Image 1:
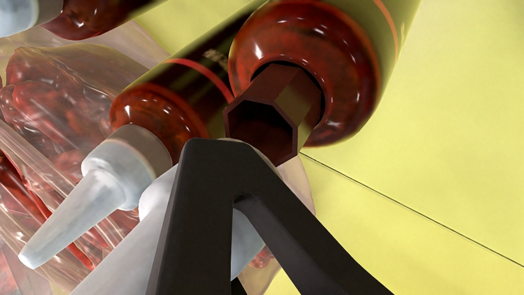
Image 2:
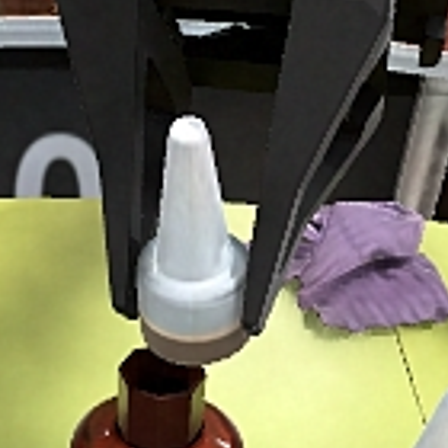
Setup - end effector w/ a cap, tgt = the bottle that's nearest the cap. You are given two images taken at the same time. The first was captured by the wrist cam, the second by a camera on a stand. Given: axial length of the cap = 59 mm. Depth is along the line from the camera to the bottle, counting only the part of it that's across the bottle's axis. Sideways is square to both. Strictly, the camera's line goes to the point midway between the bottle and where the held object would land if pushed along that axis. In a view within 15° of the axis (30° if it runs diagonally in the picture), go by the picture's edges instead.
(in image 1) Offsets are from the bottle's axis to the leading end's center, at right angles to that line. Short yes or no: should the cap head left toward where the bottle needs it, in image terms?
Yes
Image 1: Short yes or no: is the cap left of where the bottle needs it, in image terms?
No
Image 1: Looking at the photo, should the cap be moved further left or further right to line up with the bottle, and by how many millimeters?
Further left, 5 mm
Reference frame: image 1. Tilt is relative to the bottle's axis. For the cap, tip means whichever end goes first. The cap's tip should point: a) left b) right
a
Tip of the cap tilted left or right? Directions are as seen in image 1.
Right
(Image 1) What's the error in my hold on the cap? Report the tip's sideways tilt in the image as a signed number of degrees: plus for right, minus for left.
10°
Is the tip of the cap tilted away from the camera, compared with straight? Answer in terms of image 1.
Yes
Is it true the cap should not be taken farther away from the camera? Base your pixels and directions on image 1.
Yes
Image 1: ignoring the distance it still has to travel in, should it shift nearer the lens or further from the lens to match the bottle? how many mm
nearer the lens, 7 mm
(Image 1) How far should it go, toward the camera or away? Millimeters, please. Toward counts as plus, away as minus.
+7 mm
